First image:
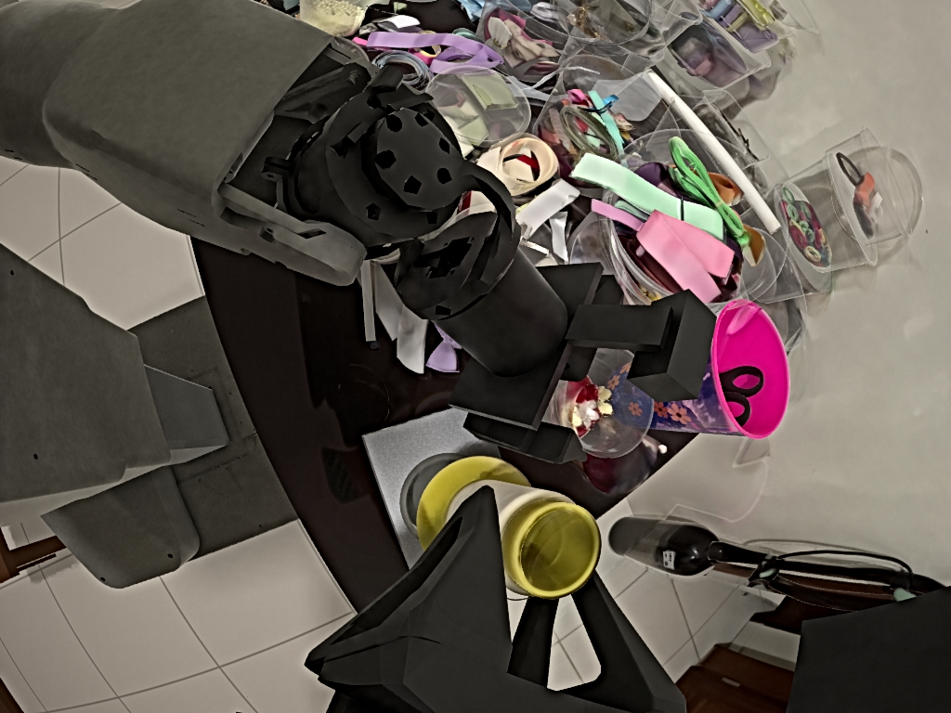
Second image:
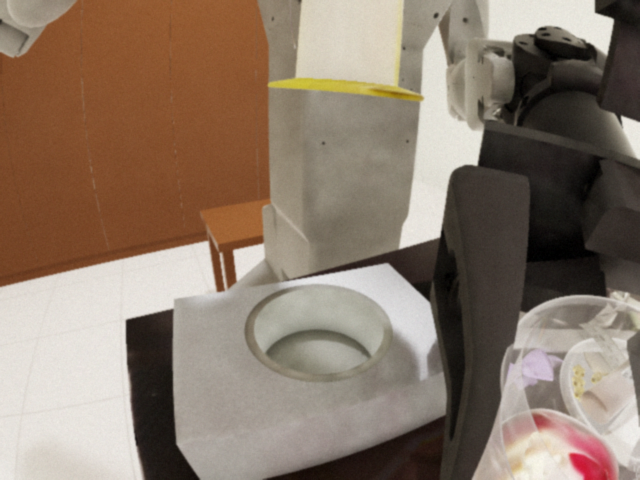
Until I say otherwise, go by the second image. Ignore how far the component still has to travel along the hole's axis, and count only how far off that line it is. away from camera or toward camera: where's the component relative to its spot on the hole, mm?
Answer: away from camera, 11.2 mm

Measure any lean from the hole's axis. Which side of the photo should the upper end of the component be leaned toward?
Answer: The left.

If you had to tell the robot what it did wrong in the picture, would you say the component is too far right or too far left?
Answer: I'd say it's too far right.

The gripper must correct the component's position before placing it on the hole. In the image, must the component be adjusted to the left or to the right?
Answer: To the left

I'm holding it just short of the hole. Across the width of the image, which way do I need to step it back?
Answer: To the left.
